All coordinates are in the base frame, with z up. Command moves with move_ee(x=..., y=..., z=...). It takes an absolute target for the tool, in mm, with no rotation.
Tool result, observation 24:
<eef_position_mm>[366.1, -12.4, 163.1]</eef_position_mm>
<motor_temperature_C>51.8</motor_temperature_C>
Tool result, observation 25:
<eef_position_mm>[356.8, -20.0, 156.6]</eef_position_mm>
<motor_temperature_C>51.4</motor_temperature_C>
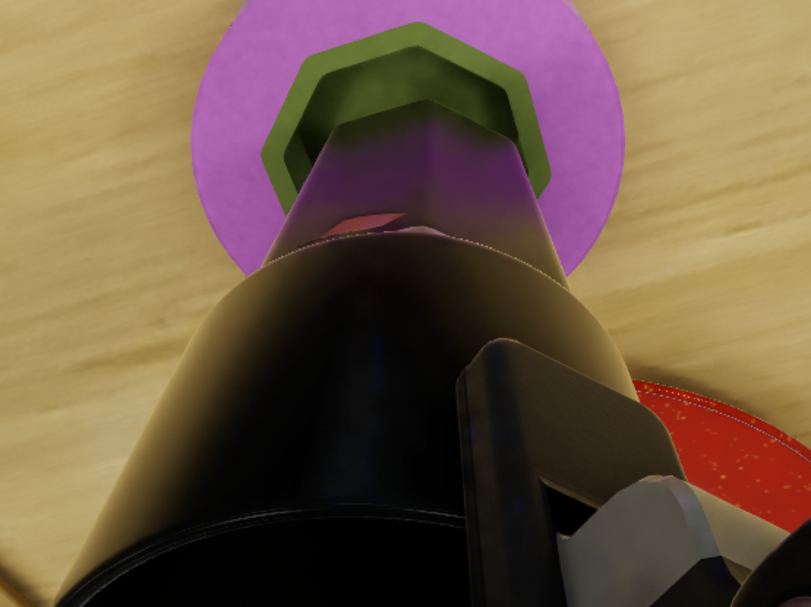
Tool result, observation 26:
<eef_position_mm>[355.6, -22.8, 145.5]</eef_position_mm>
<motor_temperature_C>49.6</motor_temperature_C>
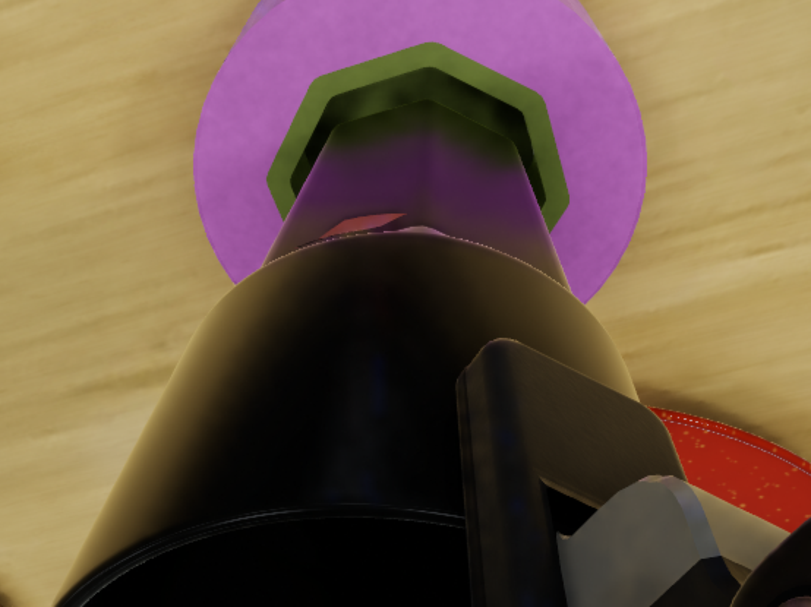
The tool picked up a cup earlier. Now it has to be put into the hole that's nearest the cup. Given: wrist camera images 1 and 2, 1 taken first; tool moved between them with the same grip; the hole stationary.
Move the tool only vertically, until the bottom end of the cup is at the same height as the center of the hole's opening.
move_ee(x=355.6, y=-22.8, z=140.9)
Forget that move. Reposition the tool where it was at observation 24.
move_ee(x=366.1, y=-12.4, z=163.1)
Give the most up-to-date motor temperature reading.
49.6 C
